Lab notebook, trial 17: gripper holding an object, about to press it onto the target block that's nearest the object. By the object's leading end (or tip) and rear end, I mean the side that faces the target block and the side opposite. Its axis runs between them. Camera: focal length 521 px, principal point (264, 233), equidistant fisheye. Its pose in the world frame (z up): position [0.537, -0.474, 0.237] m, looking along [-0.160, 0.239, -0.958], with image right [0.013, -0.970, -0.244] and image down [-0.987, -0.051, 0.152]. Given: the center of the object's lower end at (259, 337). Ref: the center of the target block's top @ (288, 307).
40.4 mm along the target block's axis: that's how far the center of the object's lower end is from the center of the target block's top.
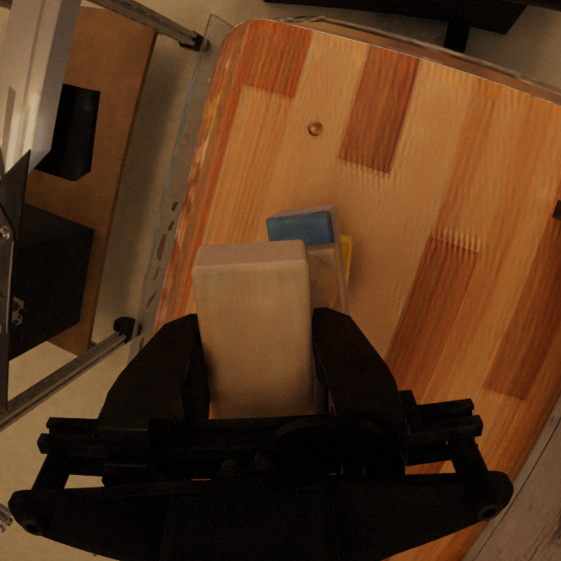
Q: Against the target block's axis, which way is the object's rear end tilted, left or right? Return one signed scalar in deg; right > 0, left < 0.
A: +14

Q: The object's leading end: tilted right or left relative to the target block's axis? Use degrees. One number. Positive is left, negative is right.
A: +14

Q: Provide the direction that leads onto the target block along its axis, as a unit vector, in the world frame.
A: [0.00, 0.00, -1.00]

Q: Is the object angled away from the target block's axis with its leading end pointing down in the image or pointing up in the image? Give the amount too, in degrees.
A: Up, 13 degrees

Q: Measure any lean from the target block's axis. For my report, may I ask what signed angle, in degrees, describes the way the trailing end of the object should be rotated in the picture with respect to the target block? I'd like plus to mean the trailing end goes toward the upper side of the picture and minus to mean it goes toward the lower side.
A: +13°

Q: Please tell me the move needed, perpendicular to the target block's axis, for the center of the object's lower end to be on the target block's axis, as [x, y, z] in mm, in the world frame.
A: [-2.7, -0.5, 0.0]

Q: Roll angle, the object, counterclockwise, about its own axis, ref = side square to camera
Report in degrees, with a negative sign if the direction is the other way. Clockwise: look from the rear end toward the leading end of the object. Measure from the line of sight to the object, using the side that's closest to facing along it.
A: +5

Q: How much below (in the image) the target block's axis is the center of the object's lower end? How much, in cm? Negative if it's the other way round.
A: -0.27

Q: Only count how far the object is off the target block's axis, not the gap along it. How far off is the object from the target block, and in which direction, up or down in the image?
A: 2.7 mm up

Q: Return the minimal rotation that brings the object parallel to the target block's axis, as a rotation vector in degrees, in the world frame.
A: [-14, 13, 0]

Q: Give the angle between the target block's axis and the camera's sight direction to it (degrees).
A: 20 degrees

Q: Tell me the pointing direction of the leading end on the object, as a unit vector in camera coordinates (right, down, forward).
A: [0.00, -0.37, 0.93]

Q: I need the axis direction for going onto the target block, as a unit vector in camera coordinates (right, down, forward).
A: [0.24, -0.15, 0.96]

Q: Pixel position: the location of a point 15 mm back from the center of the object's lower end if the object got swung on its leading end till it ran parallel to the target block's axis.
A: (245, 356)

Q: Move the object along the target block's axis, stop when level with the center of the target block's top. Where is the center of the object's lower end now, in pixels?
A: (287, 300)

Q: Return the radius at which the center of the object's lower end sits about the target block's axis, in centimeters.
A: 0.27 cm
